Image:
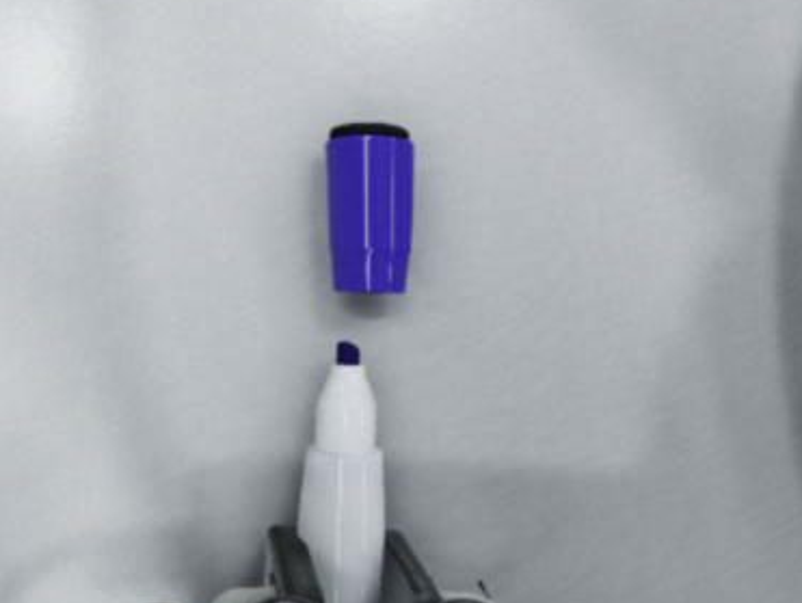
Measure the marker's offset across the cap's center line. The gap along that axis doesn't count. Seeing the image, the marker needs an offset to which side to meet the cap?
The right
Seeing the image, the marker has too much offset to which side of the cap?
The left
